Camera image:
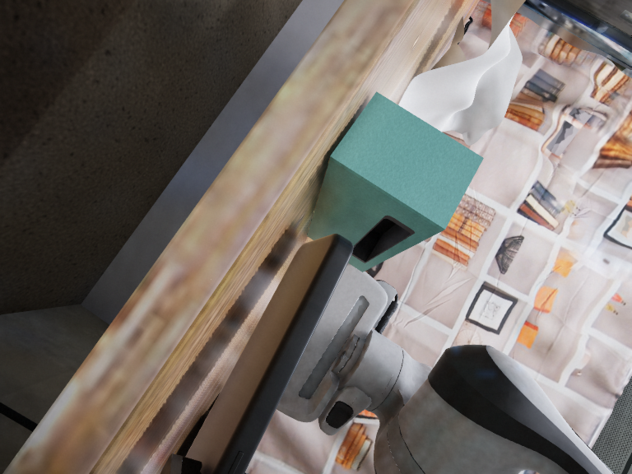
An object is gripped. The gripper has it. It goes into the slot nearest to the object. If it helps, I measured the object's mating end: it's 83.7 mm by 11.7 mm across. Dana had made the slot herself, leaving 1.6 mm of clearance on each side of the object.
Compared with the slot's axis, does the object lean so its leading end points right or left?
Left

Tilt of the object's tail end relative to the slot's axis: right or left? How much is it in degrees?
5° right

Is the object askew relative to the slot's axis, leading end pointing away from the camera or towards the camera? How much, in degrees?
2° towards

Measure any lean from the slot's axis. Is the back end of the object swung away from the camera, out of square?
Yes

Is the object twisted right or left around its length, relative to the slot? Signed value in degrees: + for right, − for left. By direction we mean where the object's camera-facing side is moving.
13

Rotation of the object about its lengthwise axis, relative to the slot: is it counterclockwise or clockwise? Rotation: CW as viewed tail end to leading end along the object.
Clockwise

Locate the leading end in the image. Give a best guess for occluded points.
[324, 242]

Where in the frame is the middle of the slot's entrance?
[373, 244]

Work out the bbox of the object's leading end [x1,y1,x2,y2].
[302, 230, 355, 250]

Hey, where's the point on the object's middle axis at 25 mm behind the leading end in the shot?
[306, 277]

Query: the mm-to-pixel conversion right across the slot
1.6

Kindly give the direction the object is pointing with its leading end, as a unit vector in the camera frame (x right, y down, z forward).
[0.46, -0.86, 0.23]

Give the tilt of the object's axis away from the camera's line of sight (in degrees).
77

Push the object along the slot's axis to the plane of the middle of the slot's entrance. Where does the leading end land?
[337, 223]

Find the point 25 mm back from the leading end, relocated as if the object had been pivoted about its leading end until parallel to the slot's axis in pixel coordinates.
[302, 275]

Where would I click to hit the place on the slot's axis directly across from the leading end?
[361, 264]
